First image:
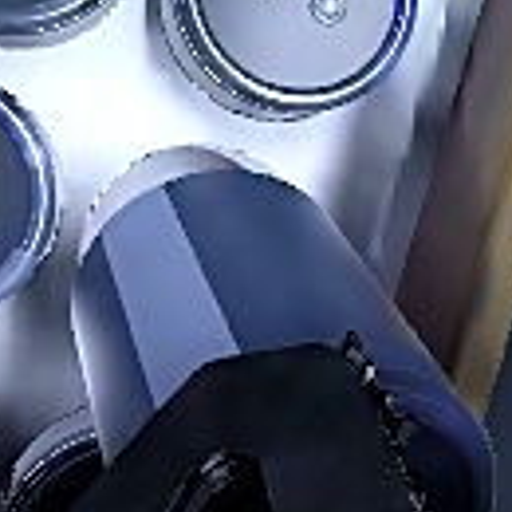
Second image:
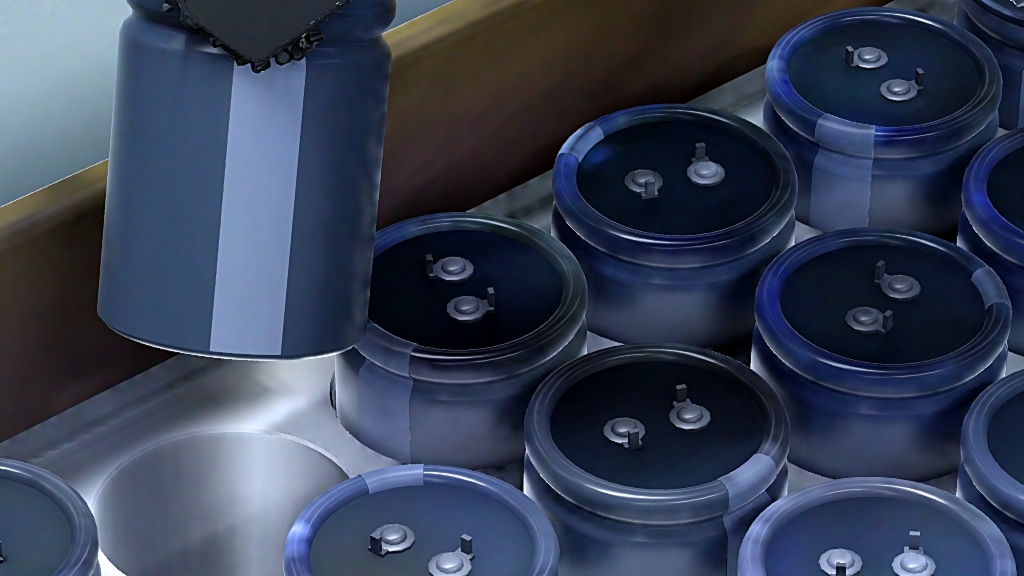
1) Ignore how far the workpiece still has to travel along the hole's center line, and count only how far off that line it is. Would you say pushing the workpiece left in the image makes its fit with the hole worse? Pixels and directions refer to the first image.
Yes
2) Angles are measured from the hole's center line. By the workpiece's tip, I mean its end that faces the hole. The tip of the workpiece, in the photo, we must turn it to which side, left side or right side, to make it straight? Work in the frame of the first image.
right
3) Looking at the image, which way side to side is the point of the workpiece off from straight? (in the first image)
Left
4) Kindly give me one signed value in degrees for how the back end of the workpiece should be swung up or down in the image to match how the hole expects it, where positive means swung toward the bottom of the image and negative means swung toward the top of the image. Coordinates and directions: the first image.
-23°
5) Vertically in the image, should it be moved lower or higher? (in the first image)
Higher
